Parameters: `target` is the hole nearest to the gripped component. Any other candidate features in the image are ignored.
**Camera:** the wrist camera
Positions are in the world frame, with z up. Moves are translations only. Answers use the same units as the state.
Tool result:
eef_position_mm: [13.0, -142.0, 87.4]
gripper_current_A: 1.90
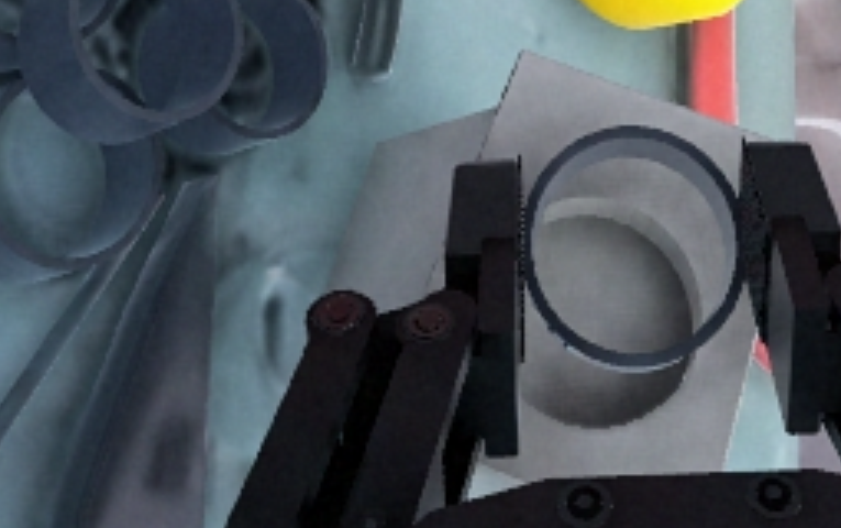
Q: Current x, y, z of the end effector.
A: [13.0, -142.0, 87.4]
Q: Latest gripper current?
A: 1.90 A
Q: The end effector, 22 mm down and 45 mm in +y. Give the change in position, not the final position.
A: [0.0, 45.0, -22.0]
